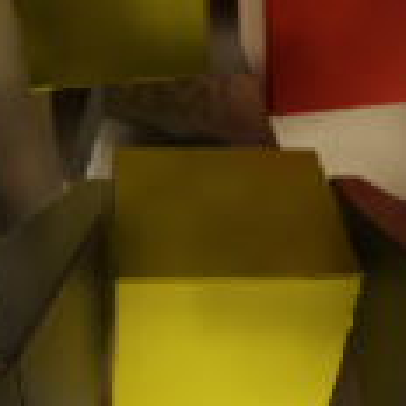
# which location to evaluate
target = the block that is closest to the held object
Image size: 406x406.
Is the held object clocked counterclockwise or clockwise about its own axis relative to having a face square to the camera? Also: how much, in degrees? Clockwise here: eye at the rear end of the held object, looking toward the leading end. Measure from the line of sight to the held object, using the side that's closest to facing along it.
12.7° clockwise
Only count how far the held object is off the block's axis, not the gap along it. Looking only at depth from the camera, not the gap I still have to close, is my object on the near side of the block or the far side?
It's on the near side.
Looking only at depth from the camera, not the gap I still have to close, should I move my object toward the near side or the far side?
Toward the far side.
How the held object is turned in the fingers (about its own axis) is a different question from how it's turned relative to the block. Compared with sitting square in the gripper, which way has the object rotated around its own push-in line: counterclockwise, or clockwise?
It has rotated clockwise, by 3.1 degrees.
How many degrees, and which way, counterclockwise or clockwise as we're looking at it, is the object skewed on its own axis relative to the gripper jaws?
3.1 degrees clockwise
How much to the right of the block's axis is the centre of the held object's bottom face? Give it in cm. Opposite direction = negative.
0.53
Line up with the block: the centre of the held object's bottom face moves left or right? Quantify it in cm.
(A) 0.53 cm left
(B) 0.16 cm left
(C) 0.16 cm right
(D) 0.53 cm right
A
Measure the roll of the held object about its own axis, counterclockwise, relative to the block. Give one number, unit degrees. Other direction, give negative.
12.8
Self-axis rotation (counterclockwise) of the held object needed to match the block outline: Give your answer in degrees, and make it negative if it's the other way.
-12.8
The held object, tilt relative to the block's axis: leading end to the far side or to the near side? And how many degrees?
1.7° to the near side
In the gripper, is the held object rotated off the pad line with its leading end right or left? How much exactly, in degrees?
3.4° left
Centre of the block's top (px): (170, 209)
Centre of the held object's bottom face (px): (207, 227)
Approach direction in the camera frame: [-0.07, -0.48, 0.87]
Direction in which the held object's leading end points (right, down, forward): [-0.08, -0.50, 0.86]
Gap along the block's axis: 1.10 cm
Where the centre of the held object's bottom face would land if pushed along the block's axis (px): (200, 185)
